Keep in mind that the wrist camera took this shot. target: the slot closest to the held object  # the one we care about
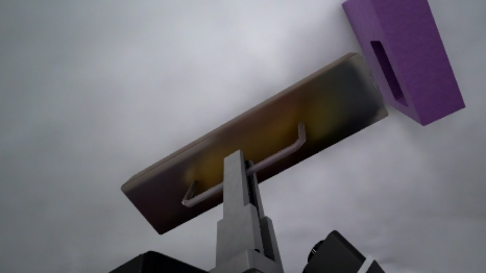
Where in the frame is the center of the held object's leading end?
(370, 82)

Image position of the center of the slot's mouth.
(388, 73)

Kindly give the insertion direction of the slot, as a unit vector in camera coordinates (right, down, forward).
[0.88, -0.46, -0.14]

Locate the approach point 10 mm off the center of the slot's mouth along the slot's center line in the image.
(377, 79)

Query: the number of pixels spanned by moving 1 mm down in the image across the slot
1.2

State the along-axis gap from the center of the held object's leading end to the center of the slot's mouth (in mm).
18

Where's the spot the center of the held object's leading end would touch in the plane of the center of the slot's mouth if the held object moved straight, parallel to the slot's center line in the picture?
(391, 72)

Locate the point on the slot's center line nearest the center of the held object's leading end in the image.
(368, 83)

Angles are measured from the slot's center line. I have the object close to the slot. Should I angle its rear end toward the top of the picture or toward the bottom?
Top

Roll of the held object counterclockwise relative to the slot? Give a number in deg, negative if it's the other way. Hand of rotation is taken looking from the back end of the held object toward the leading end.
0

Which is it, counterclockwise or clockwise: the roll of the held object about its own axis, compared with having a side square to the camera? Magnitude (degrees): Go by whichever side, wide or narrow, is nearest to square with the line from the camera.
20 deg clockwise

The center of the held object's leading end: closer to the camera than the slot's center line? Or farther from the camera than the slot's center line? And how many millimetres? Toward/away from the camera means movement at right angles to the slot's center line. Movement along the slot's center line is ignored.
Can't tell exactly from this view: probably between 16 mm closer and 5 mm closer. A closer look or another angle would help.

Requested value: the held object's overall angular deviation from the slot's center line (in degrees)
3
